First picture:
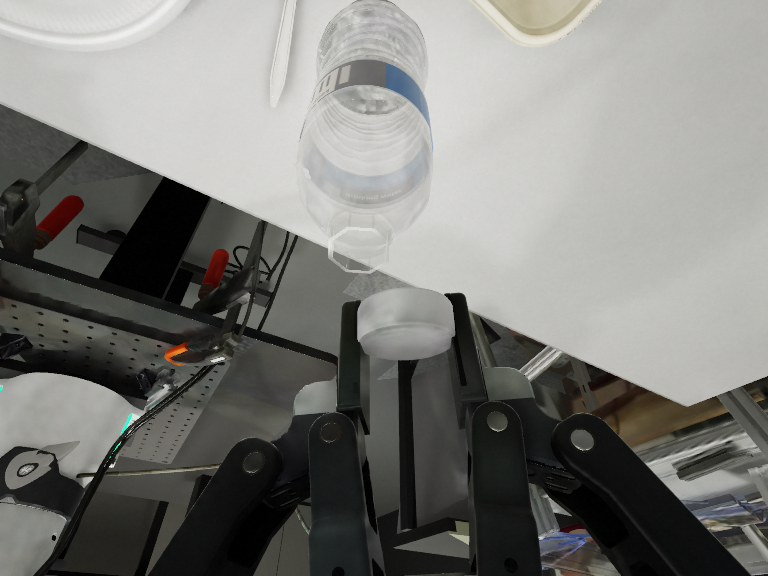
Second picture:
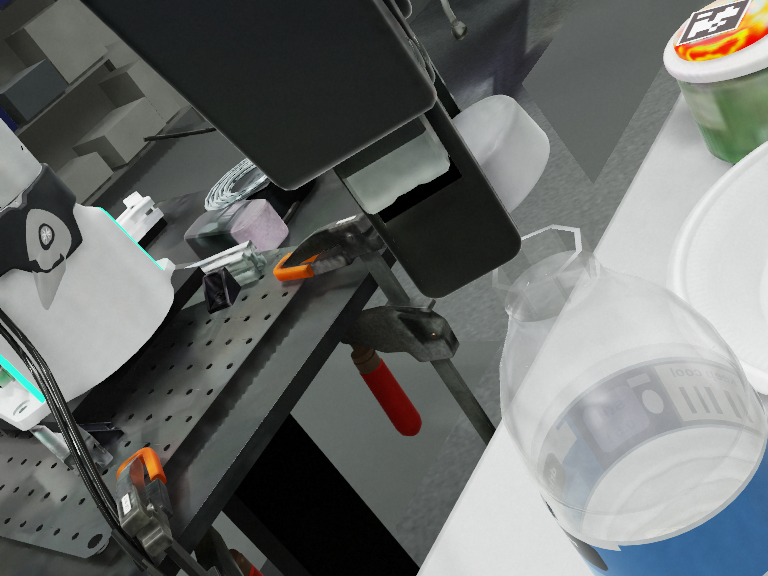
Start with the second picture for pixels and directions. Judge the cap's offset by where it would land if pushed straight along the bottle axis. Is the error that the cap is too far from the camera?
No

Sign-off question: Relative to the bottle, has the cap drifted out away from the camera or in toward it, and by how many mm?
In toward the camera, 15.7 mm

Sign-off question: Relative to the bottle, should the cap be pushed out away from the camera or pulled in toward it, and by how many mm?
Out away from the camera, 15.7 mm

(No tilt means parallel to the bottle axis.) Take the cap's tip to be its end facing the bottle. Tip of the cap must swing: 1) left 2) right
1

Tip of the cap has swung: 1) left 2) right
2

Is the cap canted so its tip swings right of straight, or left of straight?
Right
